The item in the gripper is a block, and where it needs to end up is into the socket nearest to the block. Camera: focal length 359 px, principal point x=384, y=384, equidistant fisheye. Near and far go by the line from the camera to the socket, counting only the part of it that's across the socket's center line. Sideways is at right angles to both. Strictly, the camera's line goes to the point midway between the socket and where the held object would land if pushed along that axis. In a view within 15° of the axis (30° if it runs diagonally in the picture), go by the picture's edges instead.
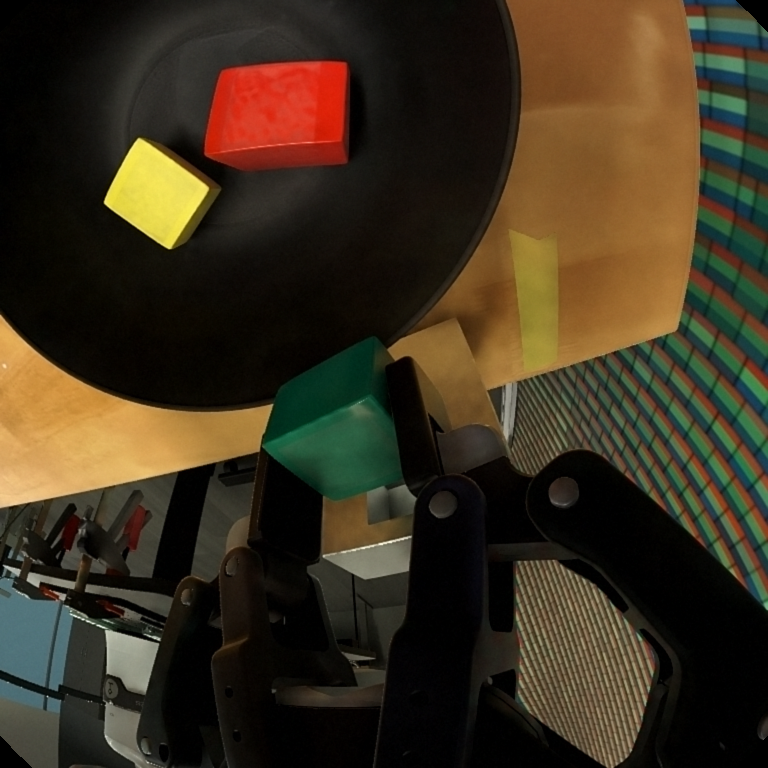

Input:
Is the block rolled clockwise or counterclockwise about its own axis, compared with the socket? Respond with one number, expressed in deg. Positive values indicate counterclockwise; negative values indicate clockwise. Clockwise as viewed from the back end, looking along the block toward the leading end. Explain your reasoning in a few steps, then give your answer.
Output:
Across its leading end, its midline runs from x=337, y=475 to x=435, y=436
Matched to the socket, that would run from x=337, y=475 to x=435, y=436
So it's rolled about 0°
Answer: 0
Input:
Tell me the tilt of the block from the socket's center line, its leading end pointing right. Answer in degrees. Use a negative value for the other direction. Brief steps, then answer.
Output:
Leading end at x=383, y=457
30 mm back along its center line: x=326, y=396
If it were straight, that would be at x=335, y=396
The difference has a component of 7.1 px left
At about 3.86 px/mm, that's 7.1 / 3.86 = 1.8 mm
Its back end leans asin(1.8 / 30) = 3° that way, so its leading end points right
Answer: 3
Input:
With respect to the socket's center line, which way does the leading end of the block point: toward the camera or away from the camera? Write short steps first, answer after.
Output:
Leading end at x=383, y=457
30 mm back along its center line: x=326, y=396
If it were straight, that would be at x=335, y=396
The difference has a component of 6.8 px away from the camera
At about 2.29 px/mm, that's 6.8 / 2.29 = 3.0 mm
Its back end leans asin(3.0 / 30) = 6° that way, so its leading end points toward the camera
Answer: toward
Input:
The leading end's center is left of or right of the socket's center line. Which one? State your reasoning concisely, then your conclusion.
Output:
Leading end at x=383, y=457, socket at x=414, y=479
Gap along the axis ≈ 17.1 mm
Pushed straight in, it lands at x=403, y=482
Its miss has a component of 9.9 px left
Scale that way ≈ 2.9 px/mm
Offset = 9.9 / 2.9 = 3.4 mm
Answer: left
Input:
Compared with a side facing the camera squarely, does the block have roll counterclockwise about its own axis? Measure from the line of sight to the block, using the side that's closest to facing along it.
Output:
no
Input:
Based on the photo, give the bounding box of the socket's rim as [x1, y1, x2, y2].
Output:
[364, 435, 473, 525]
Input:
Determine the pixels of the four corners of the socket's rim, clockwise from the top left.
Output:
x=364, y=465, x=457, y=435, x=473, y=495, x=367, y=525
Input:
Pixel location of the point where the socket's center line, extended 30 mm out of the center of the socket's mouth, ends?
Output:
x=377, y=430
